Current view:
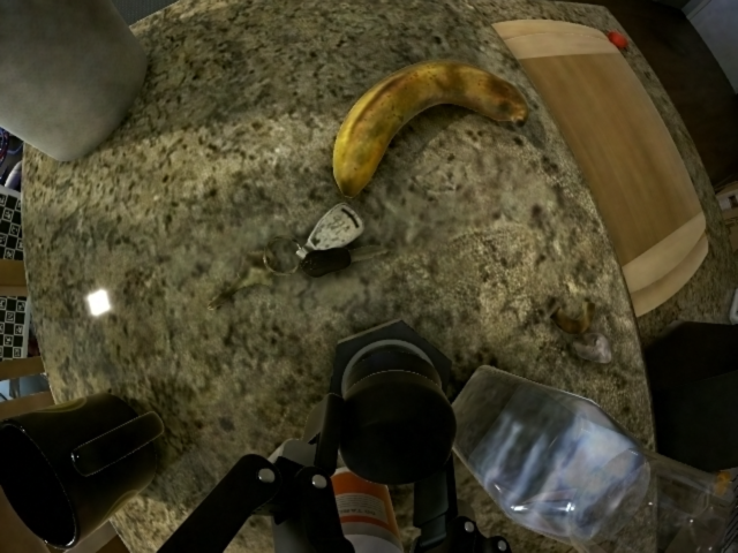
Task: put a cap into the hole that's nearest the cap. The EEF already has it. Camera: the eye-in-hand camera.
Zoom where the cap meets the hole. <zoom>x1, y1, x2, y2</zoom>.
<zoom>270, 270, 480, 480</zoom>
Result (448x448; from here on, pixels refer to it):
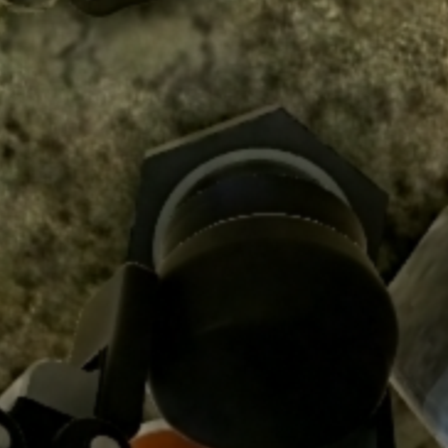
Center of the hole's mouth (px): (257, 249)
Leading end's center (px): (263, 258)
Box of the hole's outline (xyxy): [164, 159, 347, 336]
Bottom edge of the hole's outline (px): (256, 336)
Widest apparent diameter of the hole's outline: 185 px
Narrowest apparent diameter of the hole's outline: 175 px
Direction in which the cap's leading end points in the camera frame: [0.03, -0.34, 0.94]

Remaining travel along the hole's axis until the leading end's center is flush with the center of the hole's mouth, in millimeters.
Hard to tell when looking along the axis: probably 22 to 42 mm. A side view would help.
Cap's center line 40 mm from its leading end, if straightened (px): (292, 309)
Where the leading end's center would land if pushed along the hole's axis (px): (250, 237)

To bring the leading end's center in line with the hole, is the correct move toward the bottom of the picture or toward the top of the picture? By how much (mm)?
Down, 3.6 mm

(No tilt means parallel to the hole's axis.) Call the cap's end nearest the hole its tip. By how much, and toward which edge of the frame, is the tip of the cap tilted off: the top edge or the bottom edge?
26° toward the top edge

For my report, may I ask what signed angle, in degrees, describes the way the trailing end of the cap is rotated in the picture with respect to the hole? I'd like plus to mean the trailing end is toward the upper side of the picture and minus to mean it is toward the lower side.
-26°
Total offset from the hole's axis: 4.0 mm
